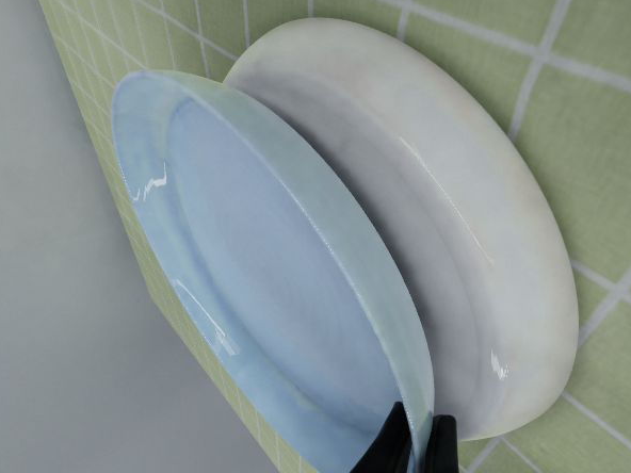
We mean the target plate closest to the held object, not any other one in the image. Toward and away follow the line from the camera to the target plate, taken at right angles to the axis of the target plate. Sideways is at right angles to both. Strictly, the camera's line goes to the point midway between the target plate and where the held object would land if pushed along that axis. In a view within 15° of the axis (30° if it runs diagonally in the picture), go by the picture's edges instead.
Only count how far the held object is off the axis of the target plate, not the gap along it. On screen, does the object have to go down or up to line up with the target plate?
Down
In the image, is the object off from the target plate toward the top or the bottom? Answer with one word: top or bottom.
top
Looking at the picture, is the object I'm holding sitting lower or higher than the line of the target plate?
higher
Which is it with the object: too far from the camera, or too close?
Too far from the camera, 12.1 mm.
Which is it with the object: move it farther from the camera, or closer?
Move it closer to the camera, 12.1 mm.
